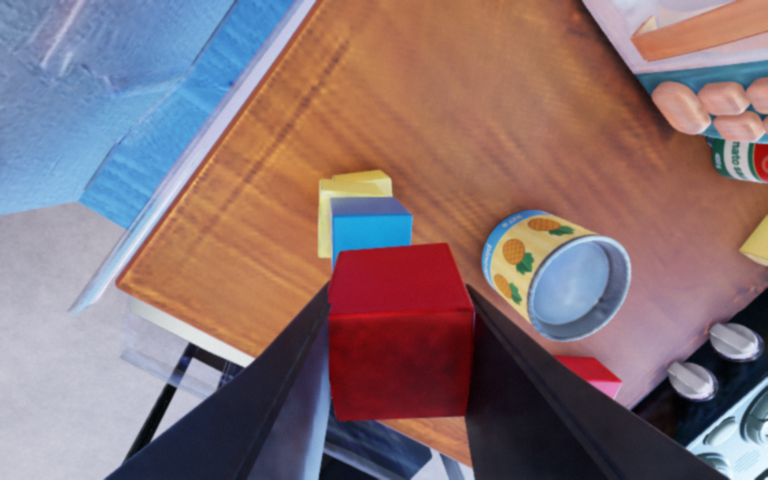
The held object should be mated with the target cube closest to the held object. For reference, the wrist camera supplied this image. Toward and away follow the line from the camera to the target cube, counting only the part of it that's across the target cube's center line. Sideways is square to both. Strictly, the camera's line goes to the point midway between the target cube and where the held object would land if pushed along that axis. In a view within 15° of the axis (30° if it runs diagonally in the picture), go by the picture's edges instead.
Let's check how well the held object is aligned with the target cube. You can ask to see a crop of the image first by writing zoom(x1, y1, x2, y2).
zoom(270, 140, 550, 420)
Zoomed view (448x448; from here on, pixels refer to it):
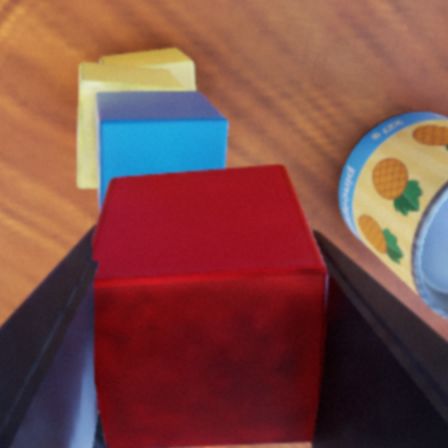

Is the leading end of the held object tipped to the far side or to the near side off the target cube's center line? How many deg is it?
0 degrees

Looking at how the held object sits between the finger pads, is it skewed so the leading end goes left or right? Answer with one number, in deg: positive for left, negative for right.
0

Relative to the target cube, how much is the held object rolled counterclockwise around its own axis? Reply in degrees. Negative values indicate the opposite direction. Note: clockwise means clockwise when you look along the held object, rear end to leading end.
6

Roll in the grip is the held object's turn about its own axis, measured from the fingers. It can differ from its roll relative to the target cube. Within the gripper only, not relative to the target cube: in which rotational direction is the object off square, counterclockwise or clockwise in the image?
Counterclockwise
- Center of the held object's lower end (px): (202, 243)
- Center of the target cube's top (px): (164, 181)
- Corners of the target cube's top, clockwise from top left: (98, 120), (229, 117), (222, 234), (101, 242)
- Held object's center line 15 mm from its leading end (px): (205, 298)
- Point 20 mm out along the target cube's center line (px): (180, 219)
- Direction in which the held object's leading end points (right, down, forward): [0.00, -0.42, 0.91]
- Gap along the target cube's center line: 31 mm
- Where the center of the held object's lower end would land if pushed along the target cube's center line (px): (172, 179)
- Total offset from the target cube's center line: 2 mm
